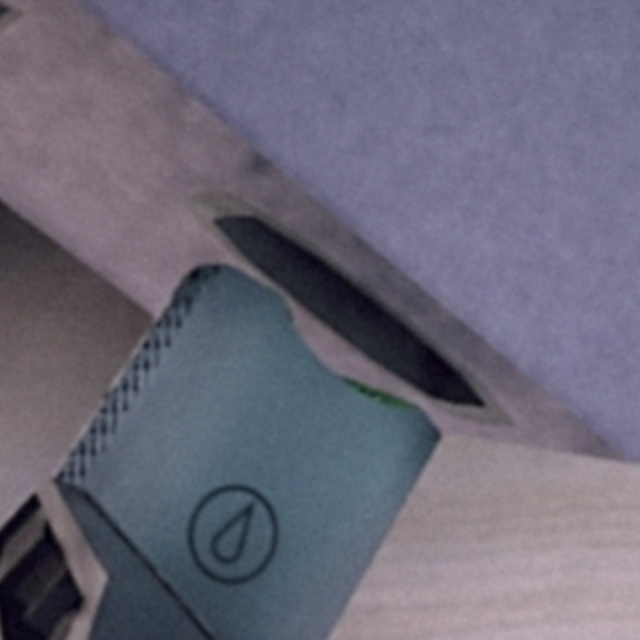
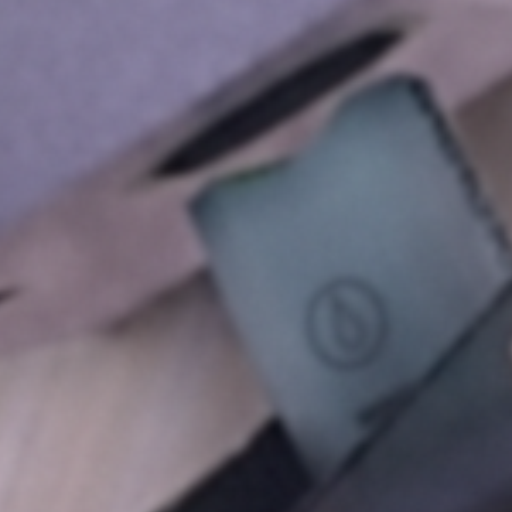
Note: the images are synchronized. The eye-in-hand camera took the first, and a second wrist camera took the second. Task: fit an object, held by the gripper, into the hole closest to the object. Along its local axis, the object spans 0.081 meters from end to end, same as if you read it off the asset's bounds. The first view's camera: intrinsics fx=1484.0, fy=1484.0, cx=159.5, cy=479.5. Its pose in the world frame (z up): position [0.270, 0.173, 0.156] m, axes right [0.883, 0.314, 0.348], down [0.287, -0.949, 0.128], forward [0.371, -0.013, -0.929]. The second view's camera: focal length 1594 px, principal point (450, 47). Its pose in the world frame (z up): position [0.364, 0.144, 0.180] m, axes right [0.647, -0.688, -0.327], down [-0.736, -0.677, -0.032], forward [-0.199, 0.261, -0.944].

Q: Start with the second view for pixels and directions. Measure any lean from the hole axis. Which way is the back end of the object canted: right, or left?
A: It's canted left.

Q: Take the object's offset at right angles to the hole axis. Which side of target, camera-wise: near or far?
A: Far.

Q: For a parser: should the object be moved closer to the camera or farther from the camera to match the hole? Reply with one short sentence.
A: It should be moved closer to the camera.

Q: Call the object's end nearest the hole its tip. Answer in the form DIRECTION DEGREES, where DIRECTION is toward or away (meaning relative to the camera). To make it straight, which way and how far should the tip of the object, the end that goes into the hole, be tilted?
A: toward 5

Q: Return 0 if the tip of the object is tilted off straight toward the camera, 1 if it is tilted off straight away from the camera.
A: 1

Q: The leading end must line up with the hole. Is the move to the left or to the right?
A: Left

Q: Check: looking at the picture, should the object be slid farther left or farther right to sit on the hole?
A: Farther left
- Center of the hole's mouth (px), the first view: (349, 314)
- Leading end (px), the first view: (315, 354)
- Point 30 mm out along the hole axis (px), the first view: (140, 635)
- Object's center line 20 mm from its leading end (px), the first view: (185, 567)
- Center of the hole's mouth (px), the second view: (277, 106)
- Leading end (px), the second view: (306, 142)
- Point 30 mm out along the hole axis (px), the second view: (439, 411)
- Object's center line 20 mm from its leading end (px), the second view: (404, 345)
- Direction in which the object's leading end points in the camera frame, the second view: [-0.44, -0.85, 0.28]
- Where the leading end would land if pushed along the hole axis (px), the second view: (286, 105)
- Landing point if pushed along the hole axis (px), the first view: (340, 314)

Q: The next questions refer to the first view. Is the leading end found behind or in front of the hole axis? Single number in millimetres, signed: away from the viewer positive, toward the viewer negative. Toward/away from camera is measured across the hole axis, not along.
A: +1.7

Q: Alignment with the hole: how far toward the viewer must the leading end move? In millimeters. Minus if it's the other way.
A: +1.7

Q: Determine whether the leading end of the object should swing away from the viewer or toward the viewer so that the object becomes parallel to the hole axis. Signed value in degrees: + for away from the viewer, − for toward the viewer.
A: -5

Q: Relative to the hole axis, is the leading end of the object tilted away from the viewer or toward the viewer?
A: Away
